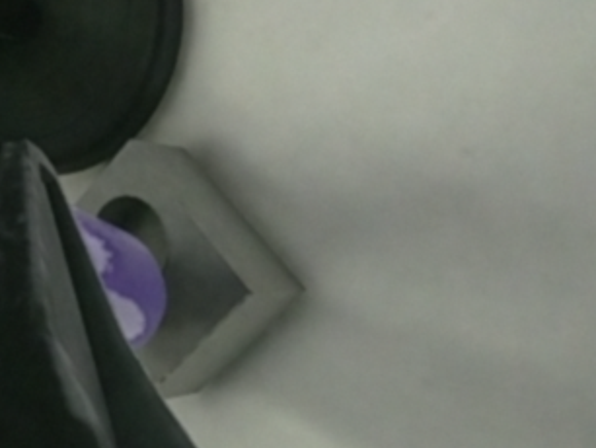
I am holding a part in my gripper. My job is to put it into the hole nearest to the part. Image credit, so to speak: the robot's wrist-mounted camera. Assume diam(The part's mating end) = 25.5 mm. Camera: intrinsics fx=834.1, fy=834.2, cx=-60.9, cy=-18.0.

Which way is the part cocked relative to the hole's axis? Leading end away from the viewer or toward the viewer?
away

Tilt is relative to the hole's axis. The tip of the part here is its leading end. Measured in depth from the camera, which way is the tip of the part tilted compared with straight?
Away from the camera

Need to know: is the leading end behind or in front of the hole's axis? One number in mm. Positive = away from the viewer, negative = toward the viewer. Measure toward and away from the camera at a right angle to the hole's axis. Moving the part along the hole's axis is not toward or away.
-4.7

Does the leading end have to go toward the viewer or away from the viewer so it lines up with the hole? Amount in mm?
away, 4.7 mm

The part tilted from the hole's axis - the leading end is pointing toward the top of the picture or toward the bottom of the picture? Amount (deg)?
down, 3.3°

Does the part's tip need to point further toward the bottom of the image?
No
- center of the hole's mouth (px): [127, 242]
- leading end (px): [120, 292]
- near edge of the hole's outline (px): [167, 240]
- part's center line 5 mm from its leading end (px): [116, 292]
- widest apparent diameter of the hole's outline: 96 px
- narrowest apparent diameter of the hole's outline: 76 px
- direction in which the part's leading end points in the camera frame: [0.40, 0.35, 0.85]
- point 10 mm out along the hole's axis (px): [107, 241]
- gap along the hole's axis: 12.2 mm
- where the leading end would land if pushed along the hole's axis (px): [145, 291]
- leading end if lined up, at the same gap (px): [102, 241]
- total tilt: 23.5°
